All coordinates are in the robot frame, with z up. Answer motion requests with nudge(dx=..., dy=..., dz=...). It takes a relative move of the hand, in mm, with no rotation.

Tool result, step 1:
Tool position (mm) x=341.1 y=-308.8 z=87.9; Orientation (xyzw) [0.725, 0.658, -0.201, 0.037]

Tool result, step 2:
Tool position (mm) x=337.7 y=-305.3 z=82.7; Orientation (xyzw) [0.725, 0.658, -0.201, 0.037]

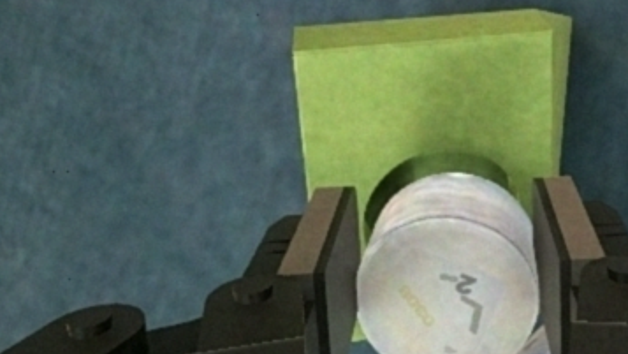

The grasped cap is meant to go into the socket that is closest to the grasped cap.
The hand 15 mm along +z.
nudge(dx=0.0, dy=0.0, dz=15.0)
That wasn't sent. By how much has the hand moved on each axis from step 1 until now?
x=-3.4 y=3.5 z=-5.2
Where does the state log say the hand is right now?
x=337.7 y=-305.3 z=82.7
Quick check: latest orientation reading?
[0.725, 0.658, -0.201, 0.037]
